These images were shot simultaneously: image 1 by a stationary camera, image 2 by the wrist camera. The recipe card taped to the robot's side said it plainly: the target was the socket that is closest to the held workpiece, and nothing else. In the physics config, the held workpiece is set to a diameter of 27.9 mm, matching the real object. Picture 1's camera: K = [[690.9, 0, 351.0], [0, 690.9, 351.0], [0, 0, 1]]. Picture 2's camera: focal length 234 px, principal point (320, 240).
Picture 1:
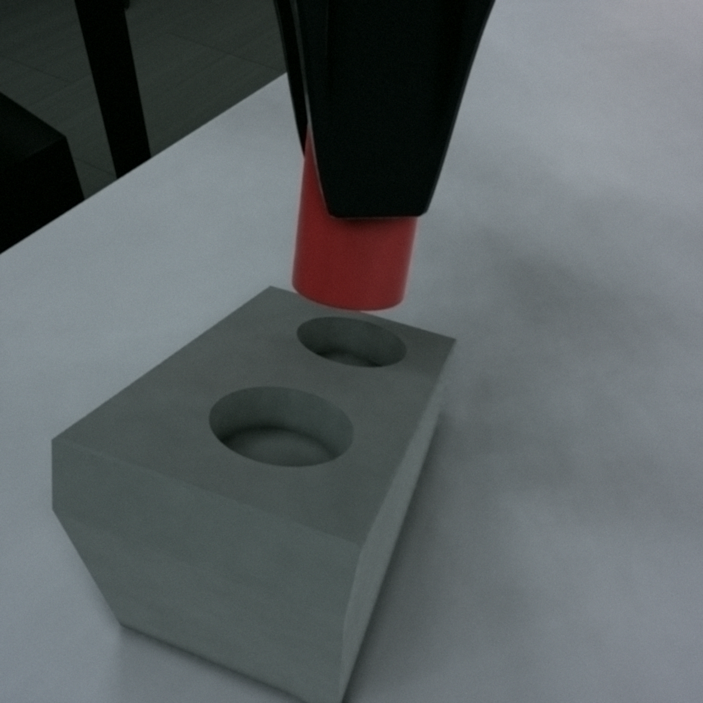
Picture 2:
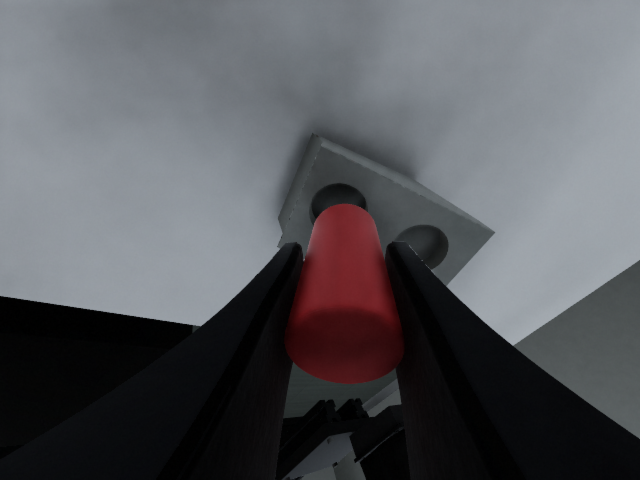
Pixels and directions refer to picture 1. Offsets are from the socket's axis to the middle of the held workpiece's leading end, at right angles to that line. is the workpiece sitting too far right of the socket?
no
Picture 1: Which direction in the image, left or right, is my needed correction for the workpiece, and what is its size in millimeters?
Right, 3.4 mm
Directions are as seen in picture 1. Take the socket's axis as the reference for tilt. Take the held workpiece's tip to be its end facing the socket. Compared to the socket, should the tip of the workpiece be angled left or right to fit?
Left.
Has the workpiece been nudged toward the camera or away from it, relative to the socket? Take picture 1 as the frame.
Toward it
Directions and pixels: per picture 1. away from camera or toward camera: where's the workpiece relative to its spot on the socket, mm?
toward camera, 3.7 mm
